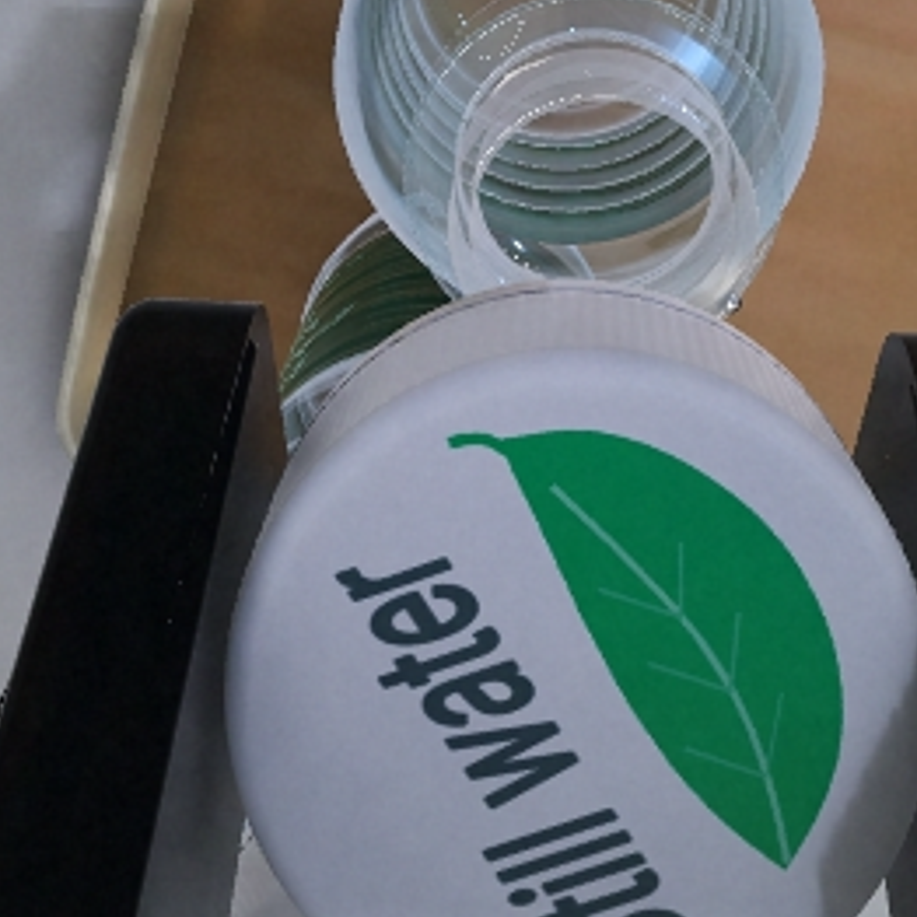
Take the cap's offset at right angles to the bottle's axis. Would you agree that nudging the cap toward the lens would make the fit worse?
No

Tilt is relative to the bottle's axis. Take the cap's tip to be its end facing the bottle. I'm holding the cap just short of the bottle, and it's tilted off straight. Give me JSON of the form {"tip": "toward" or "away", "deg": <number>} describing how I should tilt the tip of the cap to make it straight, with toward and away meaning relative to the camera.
{"tip": "toward", "deg": 9}

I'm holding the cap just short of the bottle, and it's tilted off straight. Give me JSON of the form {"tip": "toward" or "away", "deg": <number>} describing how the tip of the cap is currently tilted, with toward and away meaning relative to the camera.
{"tip": "away", "deg": 9}

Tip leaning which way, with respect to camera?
Away from the camera.

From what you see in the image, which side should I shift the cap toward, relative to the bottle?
The right
